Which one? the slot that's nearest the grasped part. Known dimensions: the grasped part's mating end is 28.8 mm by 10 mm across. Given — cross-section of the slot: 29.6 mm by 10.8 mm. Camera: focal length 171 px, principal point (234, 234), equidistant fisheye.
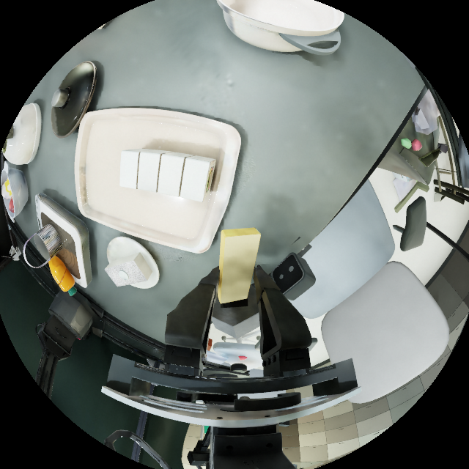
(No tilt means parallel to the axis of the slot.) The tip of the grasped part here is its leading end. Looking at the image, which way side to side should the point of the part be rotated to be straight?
Right
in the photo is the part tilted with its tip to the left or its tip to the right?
left
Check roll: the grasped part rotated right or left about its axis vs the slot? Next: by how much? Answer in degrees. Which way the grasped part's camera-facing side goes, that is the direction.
20° right
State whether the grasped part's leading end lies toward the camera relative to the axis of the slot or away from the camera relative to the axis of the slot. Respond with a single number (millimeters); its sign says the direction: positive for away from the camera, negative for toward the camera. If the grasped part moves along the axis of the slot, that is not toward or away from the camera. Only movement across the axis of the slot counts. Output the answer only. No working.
-2.6
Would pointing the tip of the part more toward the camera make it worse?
No
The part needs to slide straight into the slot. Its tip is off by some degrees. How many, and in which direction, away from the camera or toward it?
5 degrees, away from the camera.
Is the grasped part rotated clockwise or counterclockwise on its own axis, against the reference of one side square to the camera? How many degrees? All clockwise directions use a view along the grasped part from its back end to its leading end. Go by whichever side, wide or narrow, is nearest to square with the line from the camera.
24° counterclockwise
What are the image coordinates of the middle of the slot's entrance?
(234, 303)
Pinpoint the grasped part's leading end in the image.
(232, 297)
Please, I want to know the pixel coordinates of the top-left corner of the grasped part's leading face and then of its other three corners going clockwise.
(217, 296), (243, 291), (247, 298), (220, 304)
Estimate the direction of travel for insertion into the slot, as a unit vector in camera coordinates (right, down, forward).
[0.16, 0.87, 0.47]
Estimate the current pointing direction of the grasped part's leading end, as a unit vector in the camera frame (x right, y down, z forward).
[-0.09, 0.86, 0.50]
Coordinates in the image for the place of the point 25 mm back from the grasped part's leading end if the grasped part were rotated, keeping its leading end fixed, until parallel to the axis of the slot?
(228, 280)
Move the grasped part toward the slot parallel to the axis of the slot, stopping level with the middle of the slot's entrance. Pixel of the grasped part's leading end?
(234, 305)
